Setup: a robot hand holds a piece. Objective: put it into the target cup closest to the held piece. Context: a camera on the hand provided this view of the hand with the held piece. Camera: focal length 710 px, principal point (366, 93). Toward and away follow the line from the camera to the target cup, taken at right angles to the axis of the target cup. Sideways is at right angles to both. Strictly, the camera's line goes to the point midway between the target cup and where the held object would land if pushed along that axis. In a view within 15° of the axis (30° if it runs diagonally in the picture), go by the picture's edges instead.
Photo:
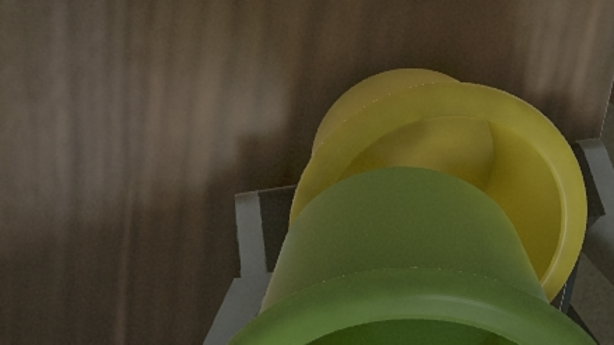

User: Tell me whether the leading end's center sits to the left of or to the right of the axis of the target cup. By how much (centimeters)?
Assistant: 0.9 cm left
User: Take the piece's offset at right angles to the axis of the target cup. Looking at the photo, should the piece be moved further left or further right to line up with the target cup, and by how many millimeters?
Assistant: Further right, 9 mm
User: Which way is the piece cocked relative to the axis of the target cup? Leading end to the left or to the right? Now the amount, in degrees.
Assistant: 10° right
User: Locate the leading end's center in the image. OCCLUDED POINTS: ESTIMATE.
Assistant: (401, 274)
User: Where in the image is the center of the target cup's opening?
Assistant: (444, 233)
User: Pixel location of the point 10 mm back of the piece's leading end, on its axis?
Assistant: (403, 314)
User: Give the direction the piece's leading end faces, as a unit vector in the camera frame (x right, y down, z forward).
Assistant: [0.02, -0.36, 0.93]
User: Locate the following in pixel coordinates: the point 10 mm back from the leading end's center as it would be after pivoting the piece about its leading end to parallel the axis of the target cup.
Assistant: (414, 310)
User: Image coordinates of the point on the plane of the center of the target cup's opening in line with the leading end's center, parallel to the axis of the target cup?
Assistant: (388, 239)
